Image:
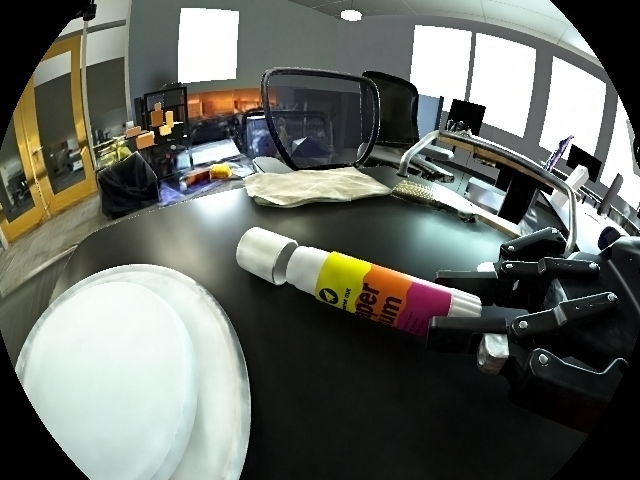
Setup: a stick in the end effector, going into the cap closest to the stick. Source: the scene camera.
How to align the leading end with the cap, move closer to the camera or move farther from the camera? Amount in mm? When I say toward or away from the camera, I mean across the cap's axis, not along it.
1.9 mm farther
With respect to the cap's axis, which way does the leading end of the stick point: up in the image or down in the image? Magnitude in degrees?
1.6 deg down
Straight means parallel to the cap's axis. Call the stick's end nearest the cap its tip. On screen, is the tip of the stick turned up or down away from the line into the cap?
down
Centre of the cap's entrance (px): (286, 263)
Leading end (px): (295, 264)
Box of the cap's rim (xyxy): [273, 242, 298, 283]
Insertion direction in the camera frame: [-0.89, -0.31, 0.34]
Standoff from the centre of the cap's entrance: 7.1 mm
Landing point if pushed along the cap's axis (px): (286, 260)
